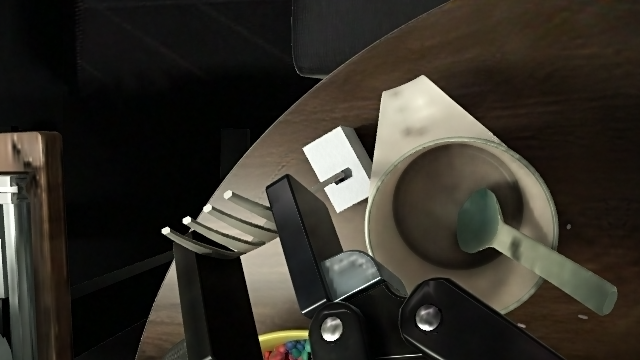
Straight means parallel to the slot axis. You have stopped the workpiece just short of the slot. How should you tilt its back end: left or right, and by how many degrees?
Left, 2°
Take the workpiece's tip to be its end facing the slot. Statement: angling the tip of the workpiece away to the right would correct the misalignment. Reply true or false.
true
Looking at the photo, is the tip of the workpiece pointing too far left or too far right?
It's pointing too far left.
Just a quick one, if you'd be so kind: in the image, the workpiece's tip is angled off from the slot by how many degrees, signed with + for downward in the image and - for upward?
-3°
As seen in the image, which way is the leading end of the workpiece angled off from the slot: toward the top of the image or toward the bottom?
top
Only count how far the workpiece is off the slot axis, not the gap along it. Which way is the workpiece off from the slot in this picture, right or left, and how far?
Right, 2.7 mm
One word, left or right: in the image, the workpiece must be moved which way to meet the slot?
left
